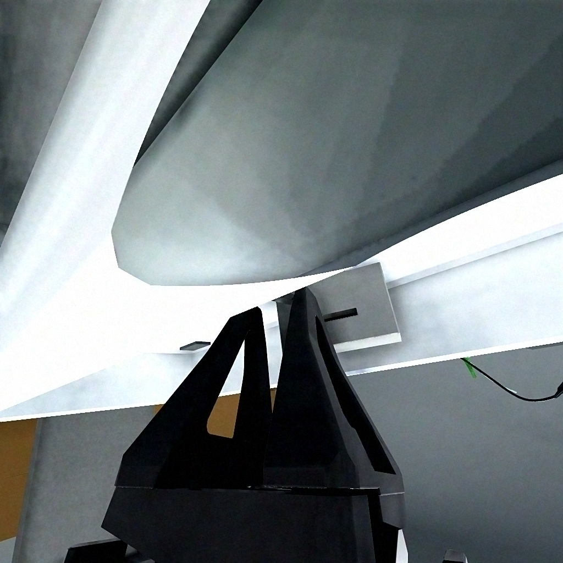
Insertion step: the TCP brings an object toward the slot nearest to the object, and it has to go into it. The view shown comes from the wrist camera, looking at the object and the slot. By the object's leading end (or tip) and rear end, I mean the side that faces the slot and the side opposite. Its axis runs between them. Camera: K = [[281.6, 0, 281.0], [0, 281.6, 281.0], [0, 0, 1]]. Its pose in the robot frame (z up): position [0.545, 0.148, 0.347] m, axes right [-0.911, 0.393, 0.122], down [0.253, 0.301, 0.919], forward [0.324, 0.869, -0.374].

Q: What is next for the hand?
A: Swing the object's rear end 3° right, pivoting on its leading end. Turn it 26° counterclockwise, as seen from its rear end. Shift the object 19.7 mm right and 8.1 mm down in the image. Then slide it straight in.
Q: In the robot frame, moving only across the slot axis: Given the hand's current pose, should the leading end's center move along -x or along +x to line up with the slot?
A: -x
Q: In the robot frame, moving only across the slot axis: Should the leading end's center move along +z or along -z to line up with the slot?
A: +z
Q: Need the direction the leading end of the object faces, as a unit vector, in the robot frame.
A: [-0.05, 1.00, 0.04]
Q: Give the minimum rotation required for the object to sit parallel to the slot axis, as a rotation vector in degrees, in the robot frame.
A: [-2, 0, -3]
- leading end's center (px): (280, 300)
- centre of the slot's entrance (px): (327, 317)
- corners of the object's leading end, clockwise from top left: (258, 292), (307, 303), (305, 308), (256, 297)
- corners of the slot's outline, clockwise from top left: (299, 320), (356, 307), (357, 314), (300, 327)
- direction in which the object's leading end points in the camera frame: [0.45, 0.32, 0.84]
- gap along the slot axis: 11.4 mm
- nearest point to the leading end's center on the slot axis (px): (320, 312)
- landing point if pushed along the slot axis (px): (289, 305)
